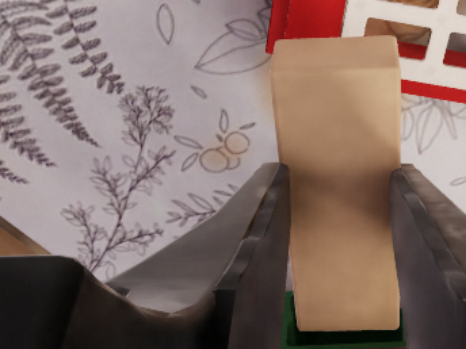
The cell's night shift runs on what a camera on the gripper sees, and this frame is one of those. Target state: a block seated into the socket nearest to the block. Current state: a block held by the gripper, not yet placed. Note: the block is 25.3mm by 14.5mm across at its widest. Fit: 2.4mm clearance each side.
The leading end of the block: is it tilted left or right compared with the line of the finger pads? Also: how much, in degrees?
right, 1°
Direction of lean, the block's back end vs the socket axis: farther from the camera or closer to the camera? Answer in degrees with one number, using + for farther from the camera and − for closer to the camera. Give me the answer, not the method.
-9
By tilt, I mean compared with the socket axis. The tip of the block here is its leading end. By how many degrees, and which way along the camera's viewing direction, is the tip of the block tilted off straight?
9° away from the camera
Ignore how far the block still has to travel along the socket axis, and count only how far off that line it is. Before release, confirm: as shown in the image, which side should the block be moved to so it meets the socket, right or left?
Left
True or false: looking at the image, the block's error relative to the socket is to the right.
True
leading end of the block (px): (348, 308)
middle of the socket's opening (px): (346, 316)
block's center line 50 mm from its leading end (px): (340, 152)
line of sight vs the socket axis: 49°
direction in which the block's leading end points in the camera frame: [0.05, 0.85, 0.53]
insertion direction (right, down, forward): [0.07, 0.92, 0.38]
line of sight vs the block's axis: 41°
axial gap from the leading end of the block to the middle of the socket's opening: 2.8 mm
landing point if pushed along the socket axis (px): (349, 317)
